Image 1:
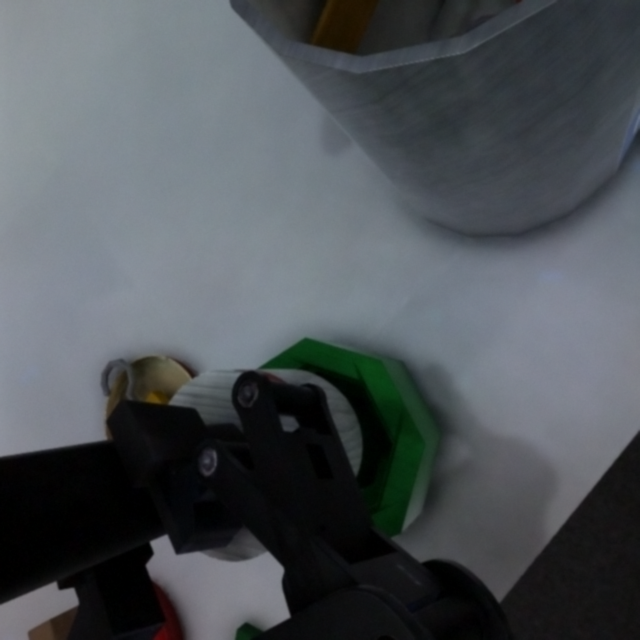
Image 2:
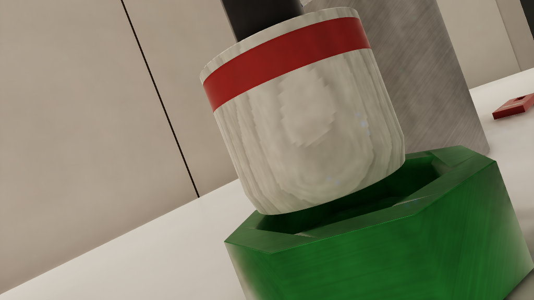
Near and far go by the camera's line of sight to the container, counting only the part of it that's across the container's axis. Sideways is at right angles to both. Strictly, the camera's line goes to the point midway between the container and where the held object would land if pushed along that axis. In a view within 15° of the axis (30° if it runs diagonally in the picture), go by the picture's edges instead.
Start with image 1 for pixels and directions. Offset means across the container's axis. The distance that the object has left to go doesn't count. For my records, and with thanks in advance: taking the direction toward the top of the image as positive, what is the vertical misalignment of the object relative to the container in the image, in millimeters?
+3.7 mm
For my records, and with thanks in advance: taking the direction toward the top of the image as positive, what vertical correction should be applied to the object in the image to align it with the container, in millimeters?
-3.7 mm
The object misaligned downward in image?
No
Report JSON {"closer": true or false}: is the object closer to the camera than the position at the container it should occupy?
{"closer": false}
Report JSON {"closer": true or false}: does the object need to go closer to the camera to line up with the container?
{"closer": true}
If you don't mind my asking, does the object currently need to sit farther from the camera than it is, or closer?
closer
